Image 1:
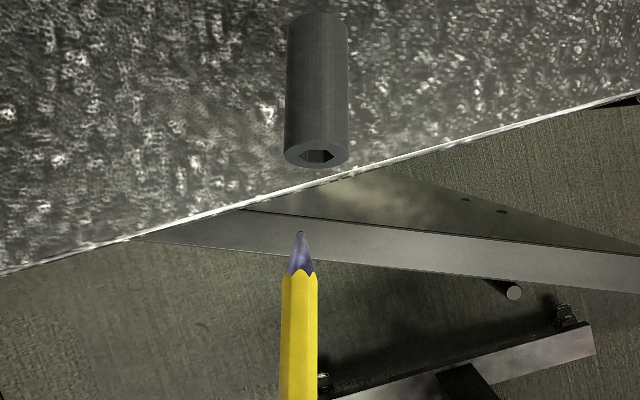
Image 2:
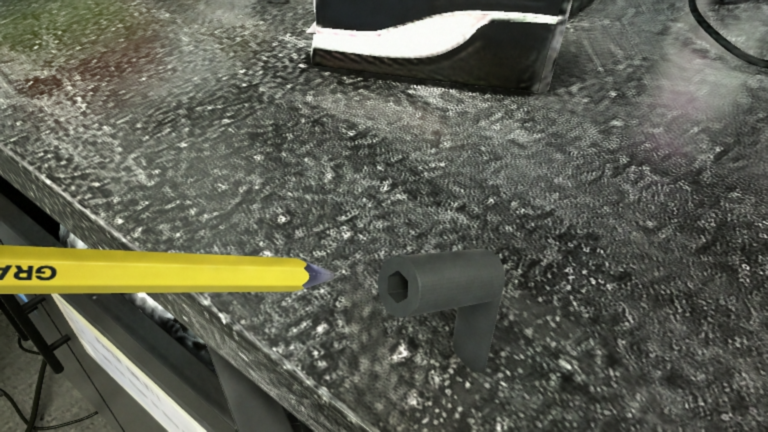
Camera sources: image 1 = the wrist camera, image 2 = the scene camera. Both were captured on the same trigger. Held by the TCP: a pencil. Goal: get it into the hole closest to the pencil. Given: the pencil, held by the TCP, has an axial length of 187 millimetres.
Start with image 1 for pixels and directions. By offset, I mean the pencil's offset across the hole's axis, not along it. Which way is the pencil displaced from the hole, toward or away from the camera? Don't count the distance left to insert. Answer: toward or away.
toward
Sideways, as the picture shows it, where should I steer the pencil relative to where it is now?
Further right
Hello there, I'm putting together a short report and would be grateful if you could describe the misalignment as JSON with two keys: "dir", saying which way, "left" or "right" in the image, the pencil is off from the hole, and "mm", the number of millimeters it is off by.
{"dir": "left", "mm": 3}
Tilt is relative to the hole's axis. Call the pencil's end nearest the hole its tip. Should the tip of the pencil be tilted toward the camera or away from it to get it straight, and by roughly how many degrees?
Toward the camera, 7°
